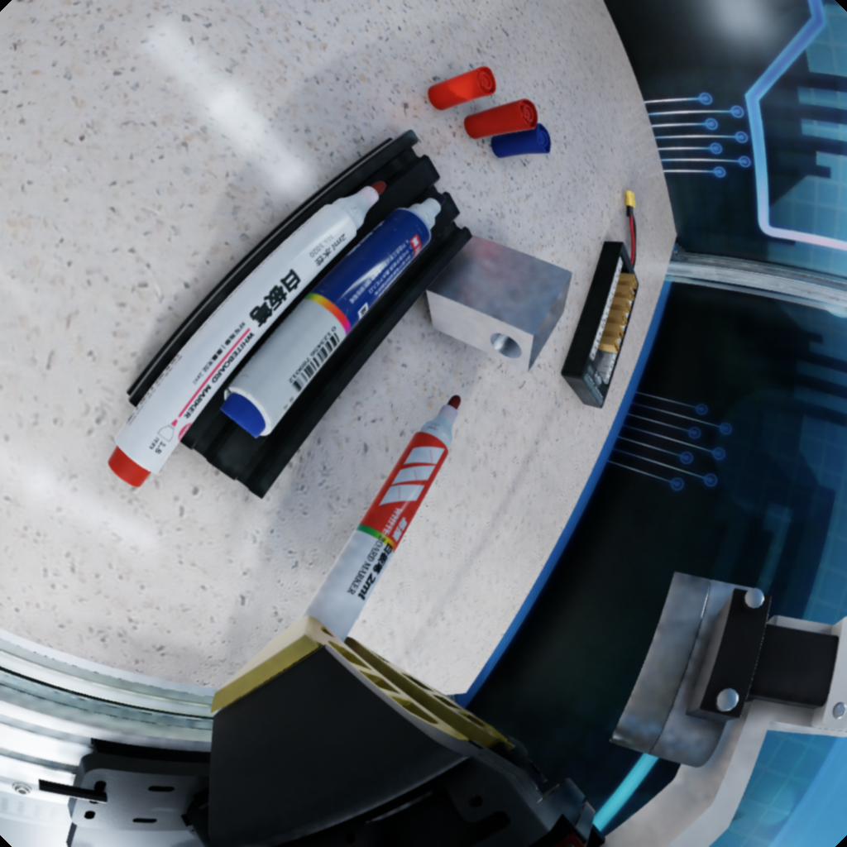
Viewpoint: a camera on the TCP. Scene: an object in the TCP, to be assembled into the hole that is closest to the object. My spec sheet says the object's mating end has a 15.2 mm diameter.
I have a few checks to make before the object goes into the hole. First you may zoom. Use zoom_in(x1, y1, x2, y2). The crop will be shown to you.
zoom_in(380, 250, 640, 510)
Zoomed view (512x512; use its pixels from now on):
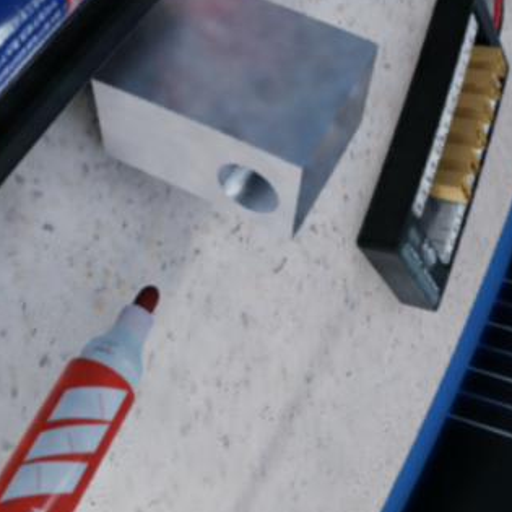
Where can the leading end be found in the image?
(154, 287)
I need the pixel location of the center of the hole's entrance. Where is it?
(247, 189)
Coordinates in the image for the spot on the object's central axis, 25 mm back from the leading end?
(102, 377)
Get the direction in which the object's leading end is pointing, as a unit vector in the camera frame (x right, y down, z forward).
[0.45, -0.74, 0.50]
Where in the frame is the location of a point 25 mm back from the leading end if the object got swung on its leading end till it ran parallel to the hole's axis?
(89, 382)
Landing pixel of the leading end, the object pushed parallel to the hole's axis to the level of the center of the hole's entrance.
(231, 174)
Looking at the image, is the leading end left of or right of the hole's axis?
left
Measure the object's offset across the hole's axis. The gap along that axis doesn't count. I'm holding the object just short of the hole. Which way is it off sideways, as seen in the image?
Left.
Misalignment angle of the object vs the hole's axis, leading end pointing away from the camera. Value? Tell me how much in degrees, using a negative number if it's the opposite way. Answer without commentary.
14
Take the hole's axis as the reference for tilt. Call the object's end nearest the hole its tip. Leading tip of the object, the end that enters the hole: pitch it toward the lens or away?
Toward the lens
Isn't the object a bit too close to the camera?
Yes
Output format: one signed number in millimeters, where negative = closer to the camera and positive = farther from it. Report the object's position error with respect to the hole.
-1.4
